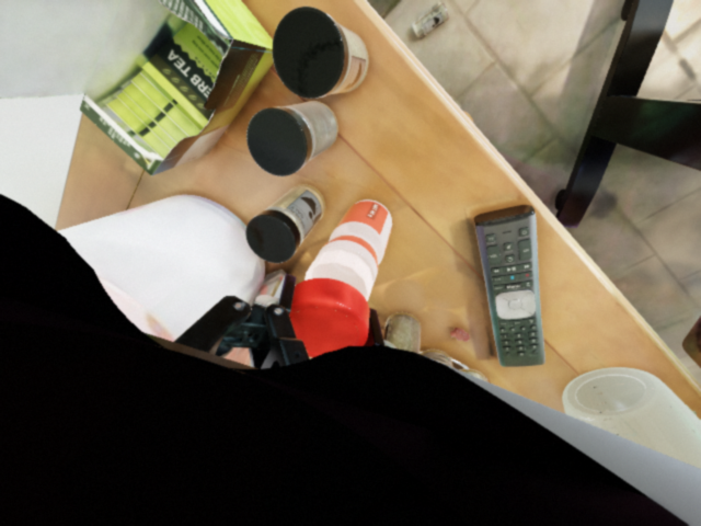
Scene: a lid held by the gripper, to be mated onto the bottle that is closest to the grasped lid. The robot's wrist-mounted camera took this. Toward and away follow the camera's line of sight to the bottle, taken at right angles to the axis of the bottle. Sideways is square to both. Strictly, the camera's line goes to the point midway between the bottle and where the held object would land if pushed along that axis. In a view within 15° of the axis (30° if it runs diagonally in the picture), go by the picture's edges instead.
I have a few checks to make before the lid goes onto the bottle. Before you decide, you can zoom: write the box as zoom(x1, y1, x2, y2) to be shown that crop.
zoom(280, 230, 430, 380)
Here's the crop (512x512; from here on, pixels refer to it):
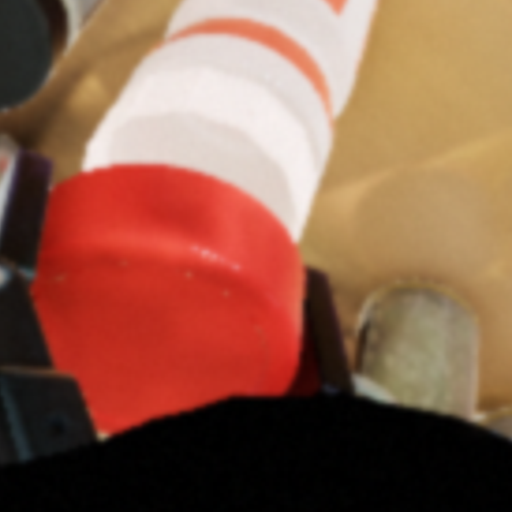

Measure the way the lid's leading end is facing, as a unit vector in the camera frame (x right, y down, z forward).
[0.08, -0.60, 0.80]

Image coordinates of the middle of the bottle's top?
(189, 205)

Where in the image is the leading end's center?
(159, 272)

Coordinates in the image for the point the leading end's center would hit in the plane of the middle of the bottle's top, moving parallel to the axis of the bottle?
(189, 204)

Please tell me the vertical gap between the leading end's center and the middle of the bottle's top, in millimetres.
22

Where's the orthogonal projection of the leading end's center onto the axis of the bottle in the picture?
(158, 273)

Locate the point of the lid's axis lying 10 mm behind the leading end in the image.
(151, 312)
